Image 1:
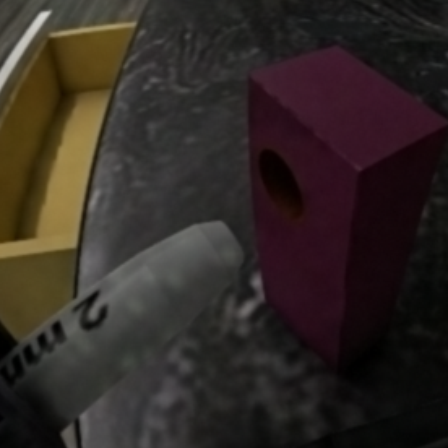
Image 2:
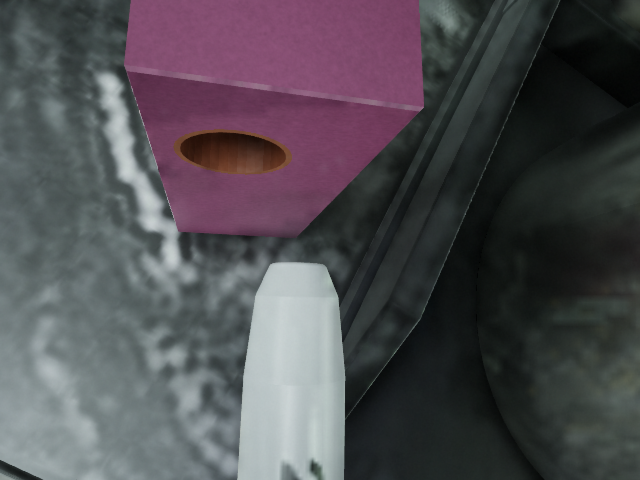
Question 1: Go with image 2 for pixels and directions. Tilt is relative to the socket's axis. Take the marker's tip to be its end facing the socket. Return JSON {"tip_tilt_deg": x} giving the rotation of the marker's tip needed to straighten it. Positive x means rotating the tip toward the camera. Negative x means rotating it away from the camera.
{"tip_tilt_deg": -4.9}

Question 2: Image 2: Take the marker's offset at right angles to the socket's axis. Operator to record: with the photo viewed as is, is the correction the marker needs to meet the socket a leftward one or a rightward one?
Leftward

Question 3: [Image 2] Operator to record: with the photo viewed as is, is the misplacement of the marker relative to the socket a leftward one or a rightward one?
Rightward

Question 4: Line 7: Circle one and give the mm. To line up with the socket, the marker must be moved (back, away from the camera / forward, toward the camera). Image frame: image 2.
Back, away from the camera, 4.7 mm
